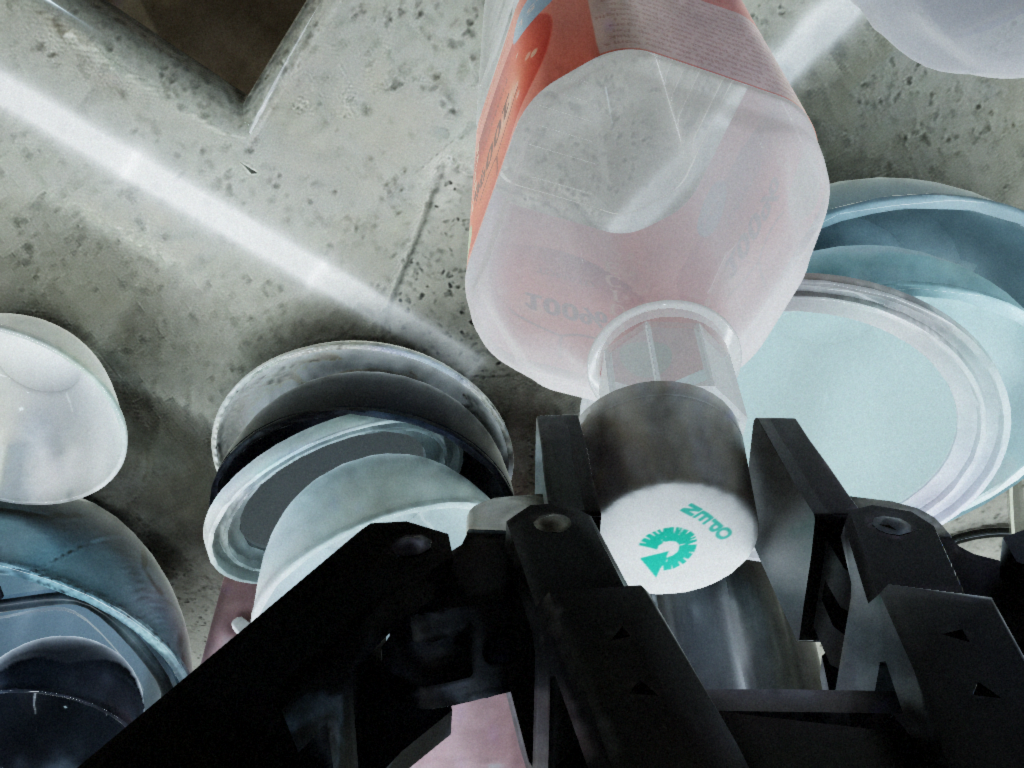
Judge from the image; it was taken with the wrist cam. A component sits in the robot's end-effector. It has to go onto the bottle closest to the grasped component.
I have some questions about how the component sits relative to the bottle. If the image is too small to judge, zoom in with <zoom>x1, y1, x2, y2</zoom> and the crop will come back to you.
<zoom>450, 270, 810, 630</zoom>
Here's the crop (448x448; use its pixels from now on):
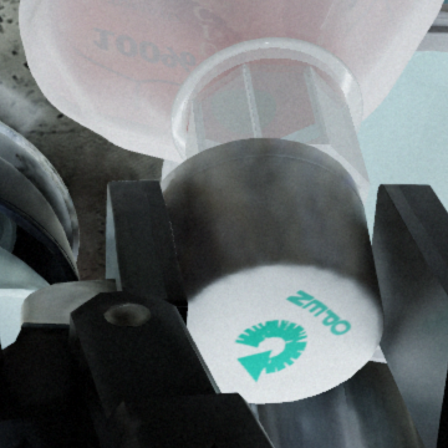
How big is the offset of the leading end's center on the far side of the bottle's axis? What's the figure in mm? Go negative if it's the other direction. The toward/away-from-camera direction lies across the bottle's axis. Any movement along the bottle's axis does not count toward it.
-4
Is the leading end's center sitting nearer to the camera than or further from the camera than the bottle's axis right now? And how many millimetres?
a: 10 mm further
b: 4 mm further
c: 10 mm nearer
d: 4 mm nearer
d
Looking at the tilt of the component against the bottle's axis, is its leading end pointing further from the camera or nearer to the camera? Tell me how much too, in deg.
0°
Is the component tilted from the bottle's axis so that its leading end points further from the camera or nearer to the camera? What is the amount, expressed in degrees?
0°
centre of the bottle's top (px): [280, 207]
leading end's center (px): [252, 220]
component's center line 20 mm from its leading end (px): [268, 320]
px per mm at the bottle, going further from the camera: 4.6
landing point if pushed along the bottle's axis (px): [248, 195]
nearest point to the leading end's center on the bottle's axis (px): [285, 232]
